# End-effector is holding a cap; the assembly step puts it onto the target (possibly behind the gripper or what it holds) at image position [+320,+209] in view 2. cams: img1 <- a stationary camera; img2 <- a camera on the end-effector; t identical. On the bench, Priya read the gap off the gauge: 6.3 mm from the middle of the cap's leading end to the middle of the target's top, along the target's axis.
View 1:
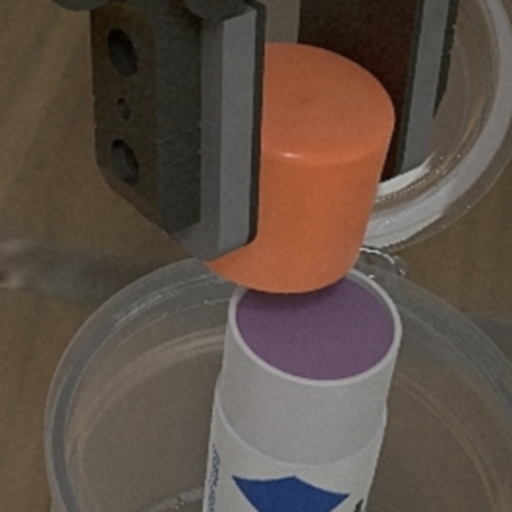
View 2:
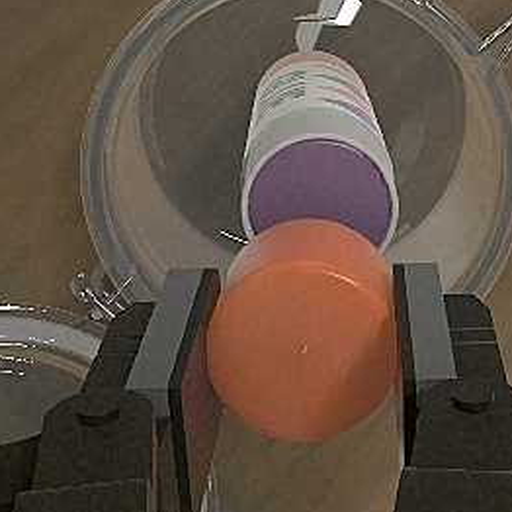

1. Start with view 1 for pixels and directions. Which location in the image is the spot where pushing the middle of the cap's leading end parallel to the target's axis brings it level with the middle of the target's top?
(266, 257)
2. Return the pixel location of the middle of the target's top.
(314, 317)
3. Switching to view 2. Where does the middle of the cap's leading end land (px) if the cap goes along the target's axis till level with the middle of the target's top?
(309, 289)
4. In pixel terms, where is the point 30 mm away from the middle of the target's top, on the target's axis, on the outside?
(325, 265)
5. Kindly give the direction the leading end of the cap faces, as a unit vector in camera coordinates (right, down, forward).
[-0.10, -0.24, 0.96]
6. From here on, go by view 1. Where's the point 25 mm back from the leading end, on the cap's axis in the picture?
(299, 94)
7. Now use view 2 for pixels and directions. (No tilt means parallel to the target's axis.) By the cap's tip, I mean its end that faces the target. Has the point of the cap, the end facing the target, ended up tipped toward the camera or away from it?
Away from it
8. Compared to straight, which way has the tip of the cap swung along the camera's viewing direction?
Away from the camera
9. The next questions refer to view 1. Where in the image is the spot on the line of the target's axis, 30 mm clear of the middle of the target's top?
(341, 159)
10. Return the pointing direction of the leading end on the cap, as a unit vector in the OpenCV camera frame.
[-0.08, 0.76, 0.64]
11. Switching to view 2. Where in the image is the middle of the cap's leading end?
(310, 302)
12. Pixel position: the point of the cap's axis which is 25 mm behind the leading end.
(302, 355)
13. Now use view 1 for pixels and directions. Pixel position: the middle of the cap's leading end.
(270, 227)
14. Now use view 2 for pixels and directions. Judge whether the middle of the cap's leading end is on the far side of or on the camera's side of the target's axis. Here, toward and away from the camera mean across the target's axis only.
Far side
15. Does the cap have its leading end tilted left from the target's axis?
No
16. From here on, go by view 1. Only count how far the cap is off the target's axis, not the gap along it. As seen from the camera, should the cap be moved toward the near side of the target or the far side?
near
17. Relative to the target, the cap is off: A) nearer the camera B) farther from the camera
B
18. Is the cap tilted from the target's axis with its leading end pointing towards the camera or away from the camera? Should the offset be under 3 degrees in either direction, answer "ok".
ok
